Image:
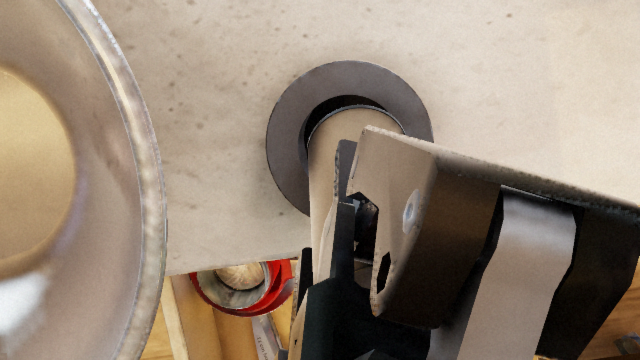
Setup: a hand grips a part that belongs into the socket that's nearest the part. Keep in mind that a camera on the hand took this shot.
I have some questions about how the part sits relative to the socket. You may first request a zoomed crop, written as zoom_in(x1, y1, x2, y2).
zoom_in(270, 60, 470, 260)
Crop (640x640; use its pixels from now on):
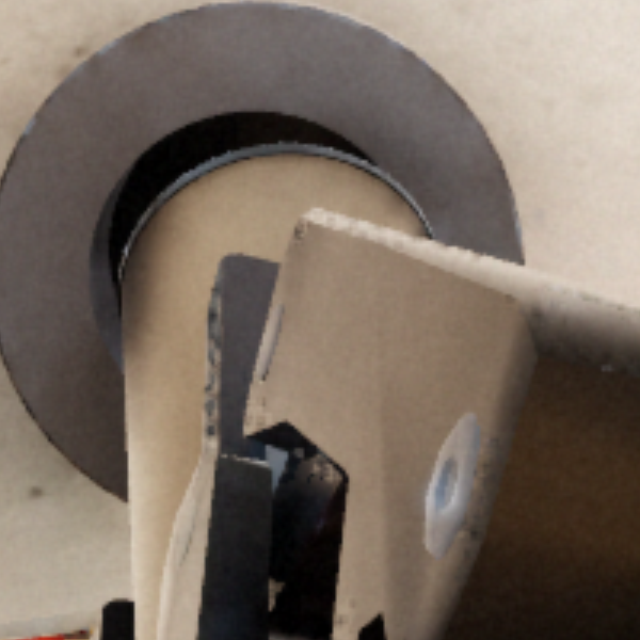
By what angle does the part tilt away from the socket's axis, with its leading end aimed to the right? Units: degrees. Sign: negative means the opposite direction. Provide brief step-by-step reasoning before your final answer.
Leading end at [278, 288]
10 mm back along its center line: [287, 337]
If it were straight, that would be at [276, 302]
The difference has a component of 11.6 px to the right
At about 10.2 px/mm, that's 11.6 / 10.2 = 1.1 mm
Its rear end leans asin(1.1 / 10) = 6° that way, so its leading end points to the left
Answer: -6
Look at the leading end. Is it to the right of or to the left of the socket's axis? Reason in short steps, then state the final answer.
Leading end at [278, 288], socket at [252, 275]
Gap along the axis ≈ 7.1 mm
Pushed straight in, it lands at [280, 278]
Its miss has a component of 28.1 px to the right
Scale that way ≈ 9.5 px/mm
Offset = 28.1 / 9.5 = 3.0 mm
Answer: right
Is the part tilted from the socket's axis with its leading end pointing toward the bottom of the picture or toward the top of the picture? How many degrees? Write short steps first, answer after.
Leading end at [278, 288]
10 mm back along its center line: [287, 337]
If it were straight, that would be at [276, 302]
The difference has a component of 35.6 px toward the bottom of the picture
At about 10.07 px/mm, that's 35.6 / 10.07 = 3.5 mm
Its rear end leans asin(3.5 / 10) = 20° that way, so its leading end points toward the top of the picture
Answer: 20 degrees up
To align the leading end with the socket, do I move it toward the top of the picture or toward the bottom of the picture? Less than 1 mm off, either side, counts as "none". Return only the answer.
none
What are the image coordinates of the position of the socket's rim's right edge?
[418, 276]
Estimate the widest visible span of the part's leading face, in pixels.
323
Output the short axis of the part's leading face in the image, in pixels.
277
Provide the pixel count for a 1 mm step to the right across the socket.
9.5
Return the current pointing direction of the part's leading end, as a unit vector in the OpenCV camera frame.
[-0.04, -0.52, 0.85]
